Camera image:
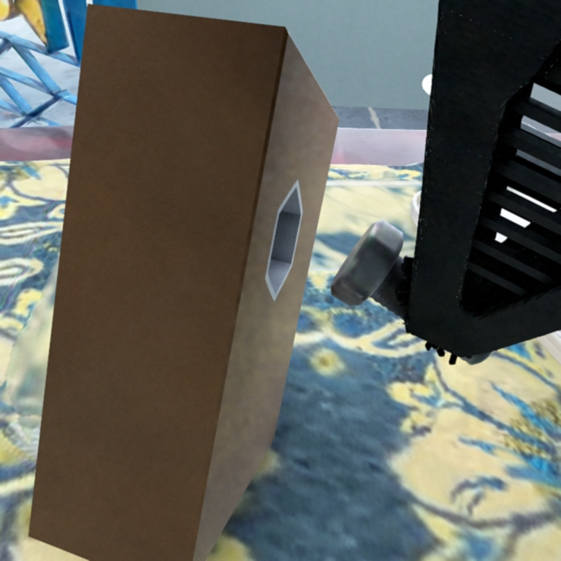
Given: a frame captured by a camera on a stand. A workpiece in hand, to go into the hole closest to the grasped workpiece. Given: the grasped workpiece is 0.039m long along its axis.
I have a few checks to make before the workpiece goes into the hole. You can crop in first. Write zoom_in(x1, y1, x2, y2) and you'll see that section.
zoom_in(220, 130, 430, 340)
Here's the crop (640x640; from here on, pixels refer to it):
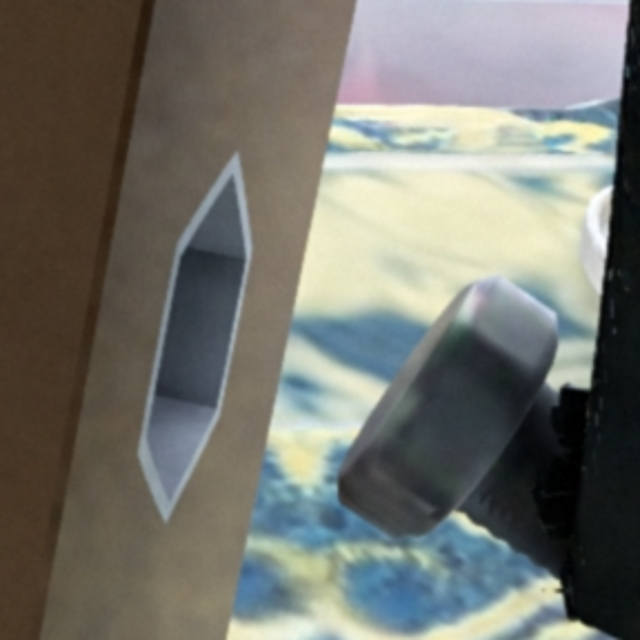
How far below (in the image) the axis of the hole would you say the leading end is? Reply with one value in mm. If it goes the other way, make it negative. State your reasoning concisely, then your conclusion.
Leading end at (401, 380), hole at (200, 340)
Gap along the axis ≈ 16.8 mm
Pushed straight in, it lands at (197, 336)
Its miss has a component of 3.7 px up in the image
Scale that way ≈ 12.37 px/mm
Offset = 3.7 / 12.37 = 0.3 mm
Answer: -0.3
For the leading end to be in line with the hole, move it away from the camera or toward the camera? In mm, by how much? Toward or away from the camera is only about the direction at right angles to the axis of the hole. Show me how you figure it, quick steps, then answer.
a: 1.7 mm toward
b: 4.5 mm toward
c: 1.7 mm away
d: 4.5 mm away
Leading end at (401, 380), hole at (200, 340)
Gap along the axis ≈ 16.8 mm
Pushed straight in, it lands at (197, 336)
Its miss has a component of 4.6 px toward the camera
Scale that way ≈ 2.65 px/mm
Offset = 4.6 / 2.65 = 1.7 mm
Answer: c
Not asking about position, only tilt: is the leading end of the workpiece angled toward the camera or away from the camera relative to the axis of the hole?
Toward
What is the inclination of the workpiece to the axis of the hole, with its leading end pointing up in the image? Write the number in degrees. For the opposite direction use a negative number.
+22
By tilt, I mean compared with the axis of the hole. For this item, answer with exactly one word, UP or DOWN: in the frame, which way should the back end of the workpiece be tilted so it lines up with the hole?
UP
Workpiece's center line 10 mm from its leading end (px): (508, 452)
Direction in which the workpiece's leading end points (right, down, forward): [-0.83, -0.56, 0.02]
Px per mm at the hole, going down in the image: 12.3
